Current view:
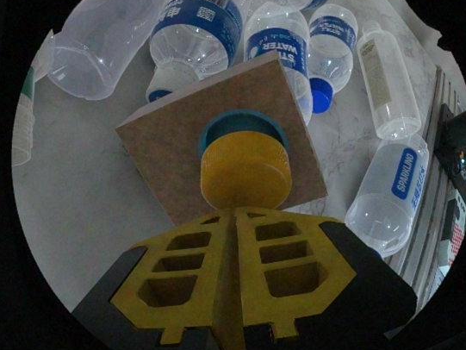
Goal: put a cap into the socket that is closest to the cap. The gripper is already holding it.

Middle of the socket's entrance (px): (242, 152)
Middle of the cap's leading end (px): (244, 165)
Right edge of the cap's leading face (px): (286, 168)
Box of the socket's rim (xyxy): [202, 113, 284, 187]
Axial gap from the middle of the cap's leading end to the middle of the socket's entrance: 14 mm
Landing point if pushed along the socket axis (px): (247, 148)
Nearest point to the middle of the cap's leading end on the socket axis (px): (239, 170)
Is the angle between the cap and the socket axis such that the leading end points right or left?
Left
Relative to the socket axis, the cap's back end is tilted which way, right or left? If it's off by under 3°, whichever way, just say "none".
Right
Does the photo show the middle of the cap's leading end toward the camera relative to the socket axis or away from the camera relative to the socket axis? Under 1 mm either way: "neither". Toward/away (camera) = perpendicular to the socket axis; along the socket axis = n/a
Toward
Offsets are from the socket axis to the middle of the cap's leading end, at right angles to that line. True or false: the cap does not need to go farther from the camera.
False
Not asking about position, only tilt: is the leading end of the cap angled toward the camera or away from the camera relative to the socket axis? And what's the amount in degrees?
Toward, 13°
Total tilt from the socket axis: 16°
